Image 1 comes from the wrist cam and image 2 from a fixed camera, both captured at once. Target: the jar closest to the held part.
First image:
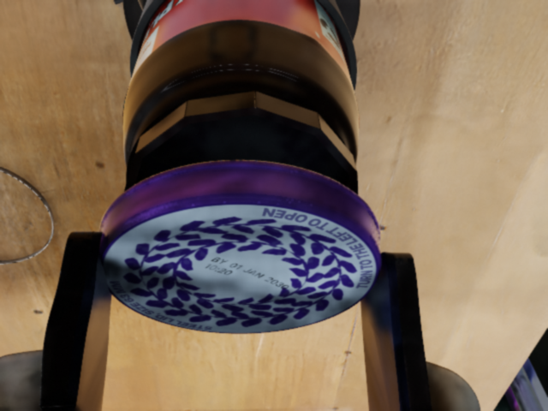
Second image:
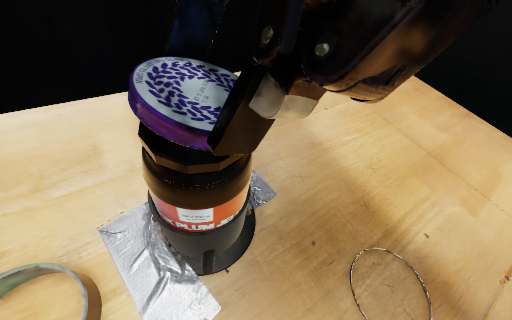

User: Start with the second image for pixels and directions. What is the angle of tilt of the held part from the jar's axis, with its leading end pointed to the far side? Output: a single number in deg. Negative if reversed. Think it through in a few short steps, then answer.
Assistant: Leading end at (203, 105)
10 mm back along its center line: (207, 88)
If it were straight, that would be at (202, 88)
The difference has a component of 1.1 px to the far side
At about 1.24 px/mm, that's 1.1 / 1.24 = 0.9 mm
Its rear end leans asin(0.9 / 10) = 5° that way, so its leading end points to the near side
Answer: -5
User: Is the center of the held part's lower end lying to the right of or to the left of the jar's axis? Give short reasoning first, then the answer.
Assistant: Leading end at (203, 105), jar at (198, 121)
Gap along the axis ≈ 10.0 mm
Pushed straight on, it lands at (203, 120)
Its miss has a component of 5.2 px right
Scale that way ≈ 1.87 px/mm
Offset = 5.2 / 1.87 = 2.8 mm
Answer: right
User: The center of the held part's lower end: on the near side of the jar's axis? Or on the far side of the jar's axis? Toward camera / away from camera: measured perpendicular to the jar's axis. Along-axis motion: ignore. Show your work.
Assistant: The second image: leading end at (203, 105), jar at (198, 121)
The first image: leading end at (241, 247), jar at (242, 211)
Let g be the gap along the axis, d the offset away from the second image's camera, and s the offset to the right in the second image
s ≈ 2.8 mm
In the second image it looks 8.0 mm out along the axis: 0.74 g + 0.68 d - 0.01 s = 8.0
In the first image it looks -0.1 mm across the axis (right is positive): 0.93 d - 0.37 s = -0.1
Solving: g = 9.9 mm, d = 1.0 mm
Answer: far side
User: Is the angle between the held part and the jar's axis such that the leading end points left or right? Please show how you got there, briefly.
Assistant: Leading end at (203, 105)
10 mm back along its center line: (207, 88)
If it were straight, that would be at (202, 88)
The difference has a component of 4.7 px right
At about 2.12 px/mm, that's 4.7 / 2.12 = 2.2 mm
Its rear end leans asin(2.2 / 10) = 13° that way, so its leading end points left
Answer: left
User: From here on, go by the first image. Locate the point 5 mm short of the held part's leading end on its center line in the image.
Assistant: (241, 265)
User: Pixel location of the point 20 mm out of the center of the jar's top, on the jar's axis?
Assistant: (242, 270)
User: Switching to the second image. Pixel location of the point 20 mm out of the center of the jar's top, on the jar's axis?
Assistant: (196, 89)
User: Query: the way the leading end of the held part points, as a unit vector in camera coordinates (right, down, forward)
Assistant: [-0.35, 0.67, 0.65]
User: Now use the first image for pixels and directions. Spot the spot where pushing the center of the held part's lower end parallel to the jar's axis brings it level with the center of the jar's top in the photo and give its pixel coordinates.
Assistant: (242, 219)
